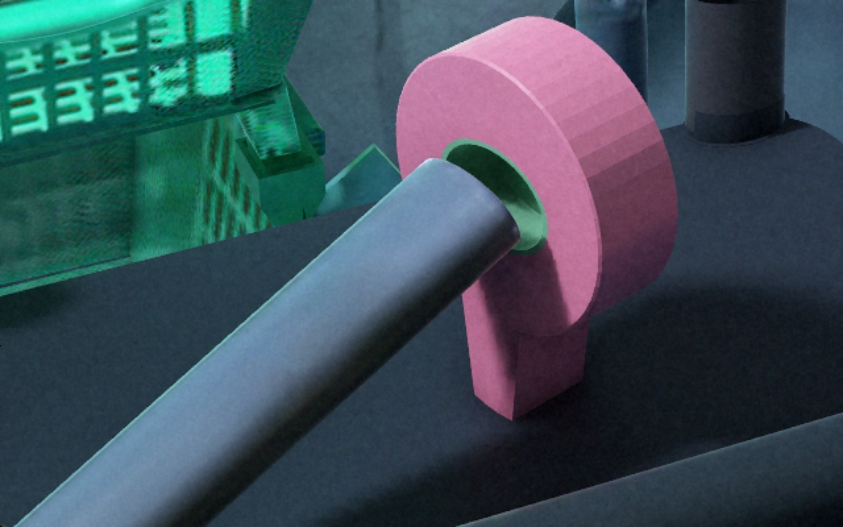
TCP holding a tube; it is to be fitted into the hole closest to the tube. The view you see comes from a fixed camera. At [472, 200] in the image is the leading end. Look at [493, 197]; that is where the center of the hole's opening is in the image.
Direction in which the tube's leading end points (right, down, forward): [0.71, -0.64, 0.31]
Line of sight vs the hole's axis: 56°
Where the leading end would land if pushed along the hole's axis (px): [492, 190]
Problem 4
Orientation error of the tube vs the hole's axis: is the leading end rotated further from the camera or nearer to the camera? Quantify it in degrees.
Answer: 12° nearer
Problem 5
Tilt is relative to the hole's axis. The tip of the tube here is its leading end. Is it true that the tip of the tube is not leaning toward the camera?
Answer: No
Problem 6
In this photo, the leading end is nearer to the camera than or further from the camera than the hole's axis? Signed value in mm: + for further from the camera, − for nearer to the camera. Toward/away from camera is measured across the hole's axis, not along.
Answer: -1.1
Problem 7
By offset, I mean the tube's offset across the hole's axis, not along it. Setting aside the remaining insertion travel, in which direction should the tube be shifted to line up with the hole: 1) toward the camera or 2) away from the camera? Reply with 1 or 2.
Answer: 2
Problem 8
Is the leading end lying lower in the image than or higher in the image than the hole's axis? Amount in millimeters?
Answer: 1.5 mm higher
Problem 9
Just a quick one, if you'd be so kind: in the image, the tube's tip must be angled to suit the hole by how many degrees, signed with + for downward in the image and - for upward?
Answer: +14°
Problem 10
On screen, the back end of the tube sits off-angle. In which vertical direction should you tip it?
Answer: Up
